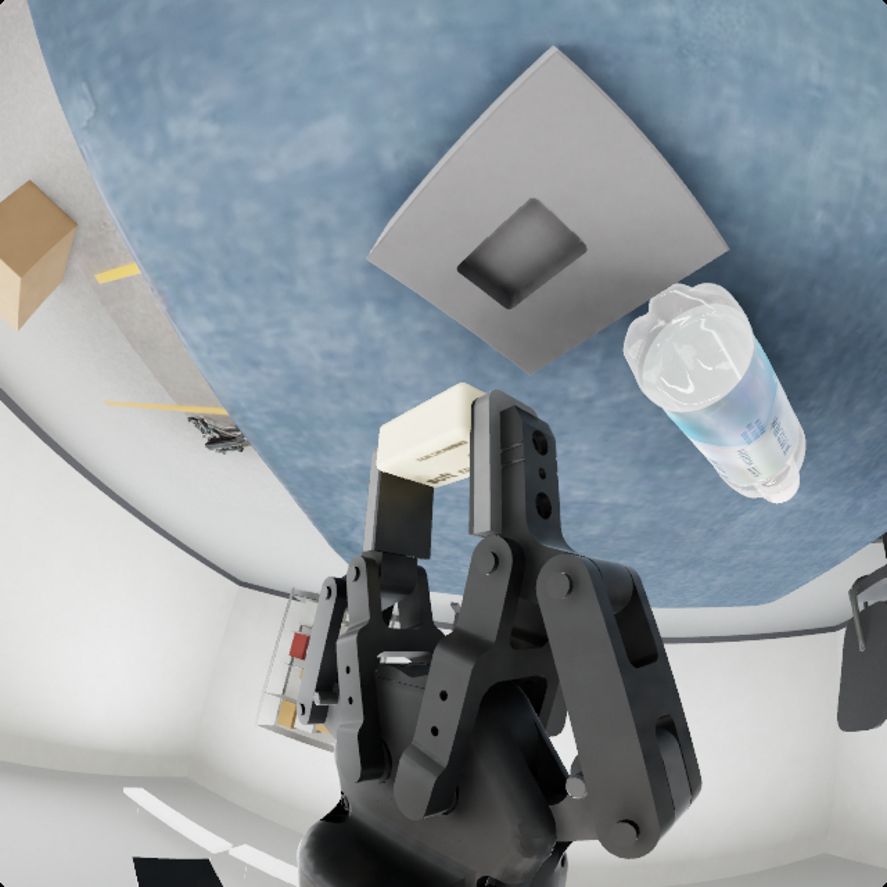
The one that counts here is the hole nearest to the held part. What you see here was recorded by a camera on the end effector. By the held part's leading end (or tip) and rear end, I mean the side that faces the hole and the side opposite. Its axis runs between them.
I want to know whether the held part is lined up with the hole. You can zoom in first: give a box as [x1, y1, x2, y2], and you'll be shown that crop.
[250, 70, 690, 510]
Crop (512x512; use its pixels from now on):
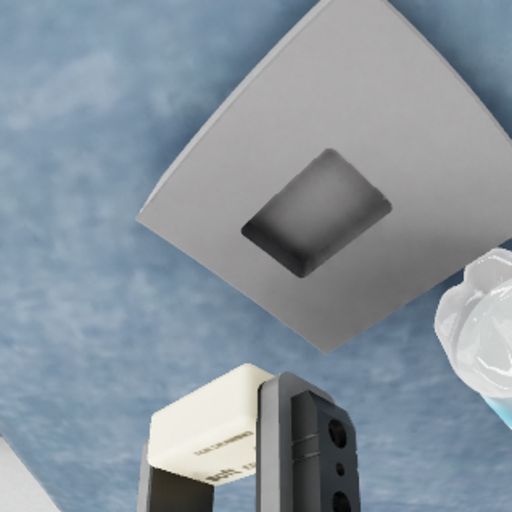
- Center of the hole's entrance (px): [314, 218]
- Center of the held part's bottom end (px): [231, 404]
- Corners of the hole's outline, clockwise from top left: [237, 231], [329, 145], [396, 207], [301, 280]
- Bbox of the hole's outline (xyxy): [237, 145, 396, 280]
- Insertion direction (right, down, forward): [0.17, -0.81, 0.55]
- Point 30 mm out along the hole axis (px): [309, 275]
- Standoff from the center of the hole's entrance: 54.6 mm
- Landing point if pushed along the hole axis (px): [258, 279]
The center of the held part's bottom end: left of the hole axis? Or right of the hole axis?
Left
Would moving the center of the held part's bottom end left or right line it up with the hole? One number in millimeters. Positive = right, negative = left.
+14.8
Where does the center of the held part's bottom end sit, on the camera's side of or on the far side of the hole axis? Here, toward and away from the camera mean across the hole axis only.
Far side
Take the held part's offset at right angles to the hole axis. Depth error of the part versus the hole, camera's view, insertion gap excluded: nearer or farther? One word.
farther
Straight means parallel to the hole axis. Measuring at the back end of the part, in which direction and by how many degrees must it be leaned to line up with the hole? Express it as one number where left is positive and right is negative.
+8°
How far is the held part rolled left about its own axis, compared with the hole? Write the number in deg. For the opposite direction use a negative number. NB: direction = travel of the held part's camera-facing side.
-5
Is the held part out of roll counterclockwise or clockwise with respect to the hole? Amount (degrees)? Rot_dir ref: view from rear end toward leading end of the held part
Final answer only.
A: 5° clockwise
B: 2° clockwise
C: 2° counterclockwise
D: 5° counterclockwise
A
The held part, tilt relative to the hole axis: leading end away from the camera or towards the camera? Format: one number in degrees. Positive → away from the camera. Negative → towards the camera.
-10
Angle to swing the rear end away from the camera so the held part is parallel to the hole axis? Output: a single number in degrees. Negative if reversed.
-10
